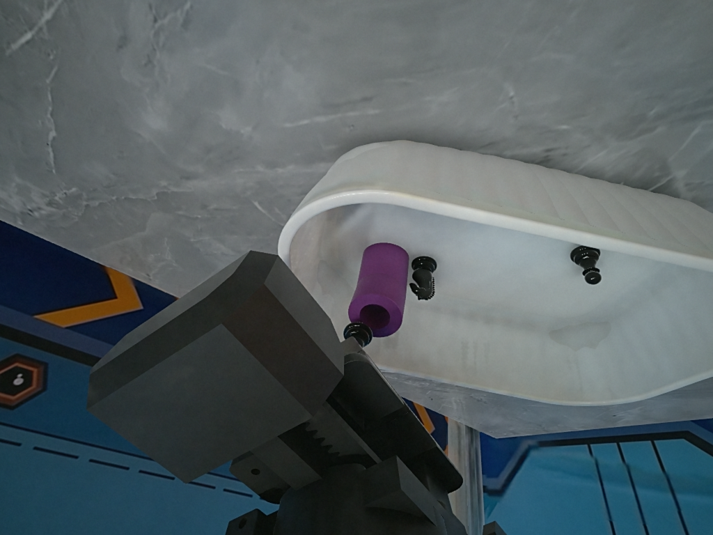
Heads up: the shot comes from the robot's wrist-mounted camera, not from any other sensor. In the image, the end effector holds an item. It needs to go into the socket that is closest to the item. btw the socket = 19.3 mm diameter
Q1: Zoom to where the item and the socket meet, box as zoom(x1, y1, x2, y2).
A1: zoom(320, 270, 420, 370)
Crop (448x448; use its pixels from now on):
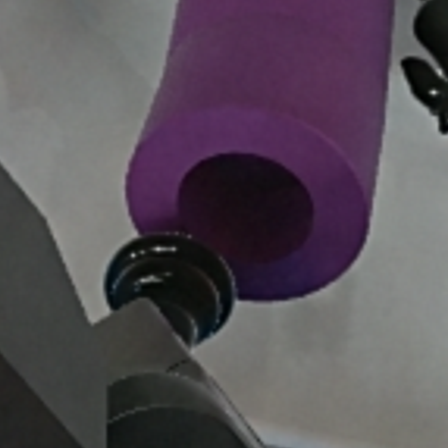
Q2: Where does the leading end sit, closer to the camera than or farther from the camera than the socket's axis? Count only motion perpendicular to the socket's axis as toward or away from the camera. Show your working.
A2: Leading end at (171, 281), socket at (245, 208)
Gap along the axis ≈ 5.2 mm
Pushed straight in, it lands at (178, 257)
Its miss has a component of 65.9 px farther from the camera
Scale that way ≈ 5.43 px/mm
Offset = 65.9 / 5.43 = 12.1 mm
Answer: Farther
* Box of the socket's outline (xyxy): [176, 152, 314, 263]
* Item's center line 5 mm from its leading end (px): (165, 304)
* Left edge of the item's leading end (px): (107, 264)
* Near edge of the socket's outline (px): (260, 155)
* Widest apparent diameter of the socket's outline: 140 px
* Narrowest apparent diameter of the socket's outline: 108 px
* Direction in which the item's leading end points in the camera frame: [0.16, -0.46, 0.87]
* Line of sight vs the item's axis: 40°
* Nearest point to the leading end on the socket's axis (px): (238, 232)
